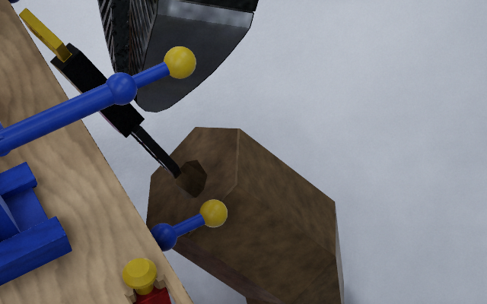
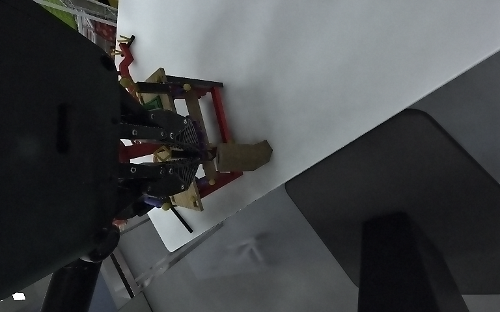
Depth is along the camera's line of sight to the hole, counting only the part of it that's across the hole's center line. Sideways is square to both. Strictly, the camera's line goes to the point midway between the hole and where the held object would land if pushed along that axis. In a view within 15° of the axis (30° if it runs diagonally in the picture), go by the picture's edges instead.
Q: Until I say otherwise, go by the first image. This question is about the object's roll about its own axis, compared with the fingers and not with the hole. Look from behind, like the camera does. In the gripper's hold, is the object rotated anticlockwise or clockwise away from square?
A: It's rotated anticlockwise by 11 degrees.
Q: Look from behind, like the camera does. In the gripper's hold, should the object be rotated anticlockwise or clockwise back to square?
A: It should be rotated clockwise by 11 degrees.
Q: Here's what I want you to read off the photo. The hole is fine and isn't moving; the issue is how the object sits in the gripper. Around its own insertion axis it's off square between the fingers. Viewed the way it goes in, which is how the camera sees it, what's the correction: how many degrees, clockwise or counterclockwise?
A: 11 degrees clockwise
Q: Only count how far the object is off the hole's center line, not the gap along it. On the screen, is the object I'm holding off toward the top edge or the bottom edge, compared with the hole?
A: bottom
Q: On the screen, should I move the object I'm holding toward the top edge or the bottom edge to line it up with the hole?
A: top
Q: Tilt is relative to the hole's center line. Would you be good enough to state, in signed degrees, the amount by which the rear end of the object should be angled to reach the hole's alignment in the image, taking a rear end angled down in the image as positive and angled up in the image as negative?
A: +9°
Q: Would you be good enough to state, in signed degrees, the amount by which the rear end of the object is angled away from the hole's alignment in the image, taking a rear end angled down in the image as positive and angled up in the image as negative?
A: -9°
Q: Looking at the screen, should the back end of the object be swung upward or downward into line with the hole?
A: downward
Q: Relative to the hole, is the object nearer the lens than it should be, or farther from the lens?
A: Farther
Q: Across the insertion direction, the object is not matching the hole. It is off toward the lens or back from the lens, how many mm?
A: Back from the lens, 2.0 mm.
